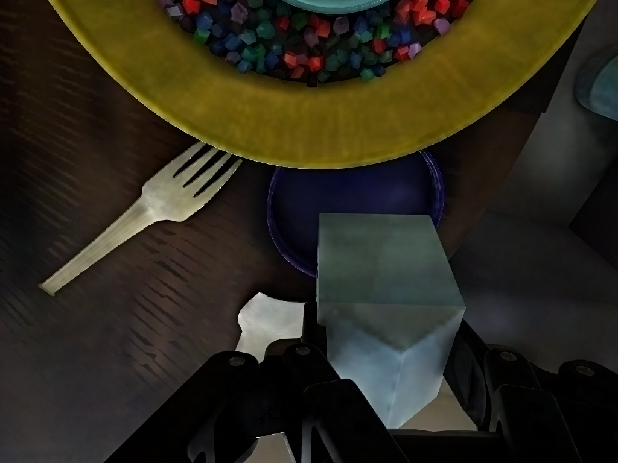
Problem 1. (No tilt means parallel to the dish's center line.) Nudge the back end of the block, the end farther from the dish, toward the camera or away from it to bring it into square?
Toward the camera

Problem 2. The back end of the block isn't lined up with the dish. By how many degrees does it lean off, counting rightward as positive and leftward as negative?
-6°

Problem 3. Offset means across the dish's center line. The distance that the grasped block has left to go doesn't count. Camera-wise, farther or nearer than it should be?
Farther
